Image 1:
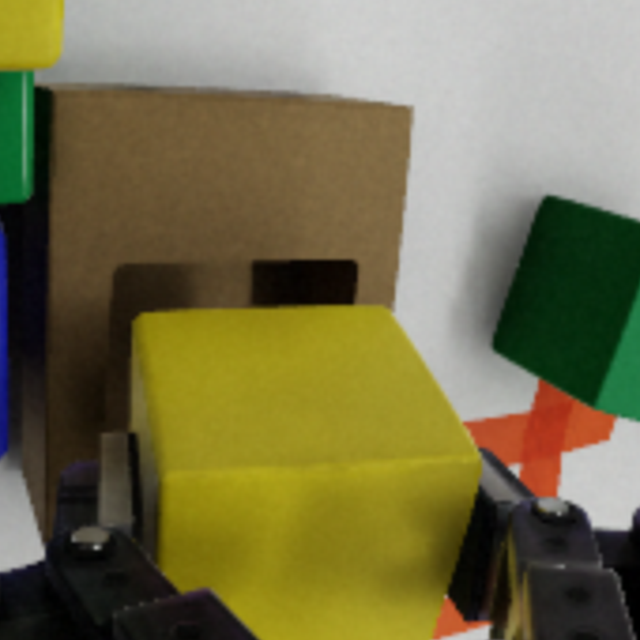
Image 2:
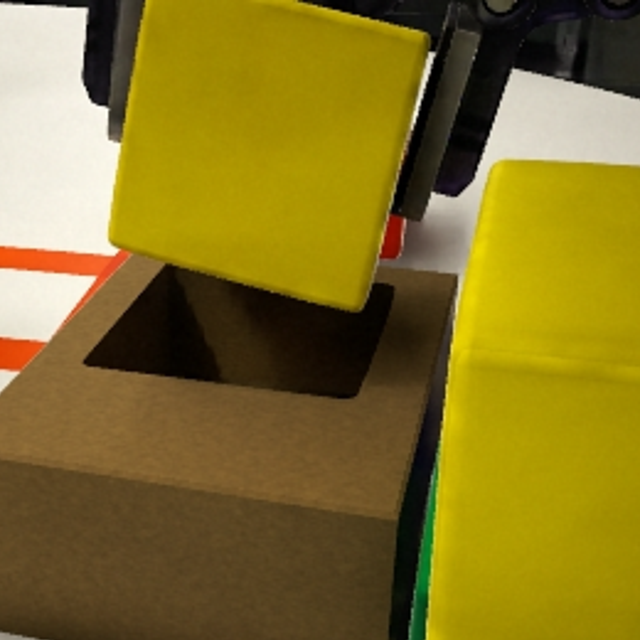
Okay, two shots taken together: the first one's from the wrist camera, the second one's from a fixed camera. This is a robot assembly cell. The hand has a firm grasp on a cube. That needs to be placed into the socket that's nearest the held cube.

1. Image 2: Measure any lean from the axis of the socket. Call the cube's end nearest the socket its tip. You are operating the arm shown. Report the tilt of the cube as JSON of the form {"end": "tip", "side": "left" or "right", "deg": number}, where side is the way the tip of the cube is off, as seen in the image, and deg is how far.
{"end": "tip", "side": "left", "deg": 13}
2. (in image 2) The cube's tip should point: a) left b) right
b
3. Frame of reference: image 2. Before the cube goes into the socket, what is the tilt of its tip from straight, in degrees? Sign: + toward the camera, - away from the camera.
+9°
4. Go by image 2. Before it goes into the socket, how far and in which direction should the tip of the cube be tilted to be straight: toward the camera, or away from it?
9° away from the camera
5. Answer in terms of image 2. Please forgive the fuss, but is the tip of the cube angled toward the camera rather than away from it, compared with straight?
Yes
